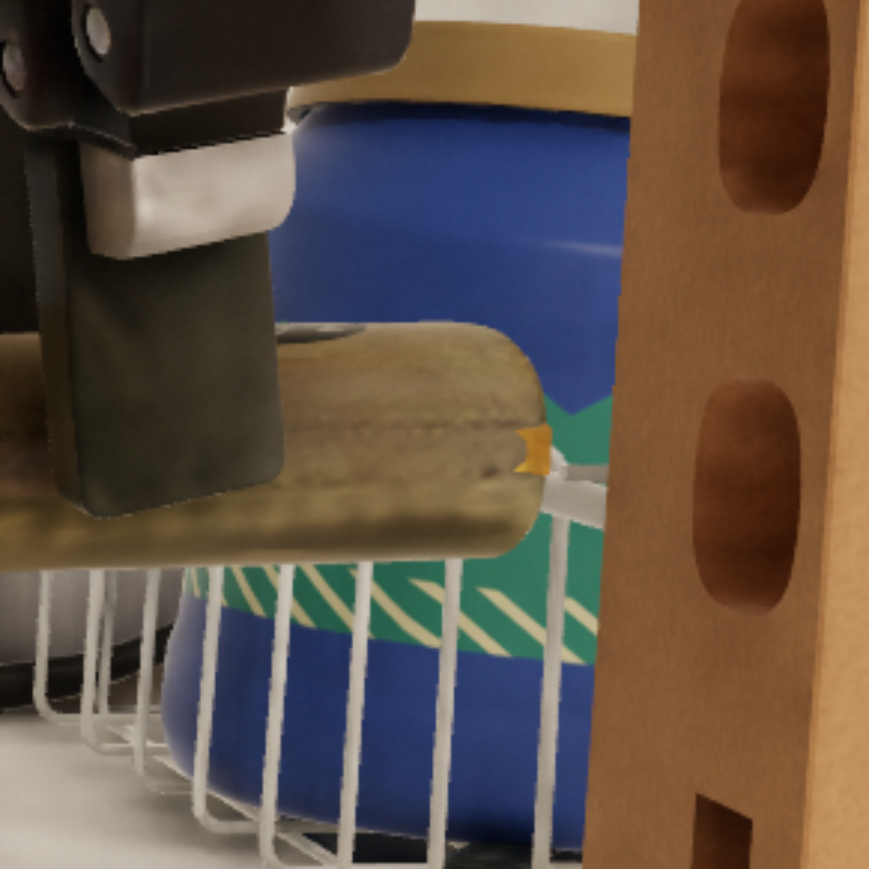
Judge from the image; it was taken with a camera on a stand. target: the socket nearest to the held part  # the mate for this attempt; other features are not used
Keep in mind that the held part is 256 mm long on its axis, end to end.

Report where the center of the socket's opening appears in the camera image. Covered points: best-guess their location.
(744, 494)

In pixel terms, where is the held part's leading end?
(471, 439)

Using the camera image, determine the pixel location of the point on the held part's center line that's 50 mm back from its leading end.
(53, 451)

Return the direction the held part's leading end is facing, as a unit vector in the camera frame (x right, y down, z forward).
[0.81, -0.03, 0.59]

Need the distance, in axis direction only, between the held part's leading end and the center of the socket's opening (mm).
34 mm

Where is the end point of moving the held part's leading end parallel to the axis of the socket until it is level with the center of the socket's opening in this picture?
(754, 452)

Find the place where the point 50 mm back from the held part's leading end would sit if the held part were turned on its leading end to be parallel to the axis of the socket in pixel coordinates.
(17, 417)

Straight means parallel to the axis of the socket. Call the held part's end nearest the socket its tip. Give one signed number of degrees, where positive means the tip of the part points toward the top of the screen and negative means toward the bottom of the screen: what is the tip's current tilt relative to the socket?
4

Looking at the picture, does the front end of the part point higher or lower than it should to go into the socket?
higher

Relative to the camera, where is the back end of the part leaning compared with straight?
Toward the camera

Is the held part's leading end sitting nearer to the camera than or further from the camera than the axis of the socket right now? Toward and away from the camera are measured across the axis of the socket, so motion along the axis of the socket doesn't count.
nearer
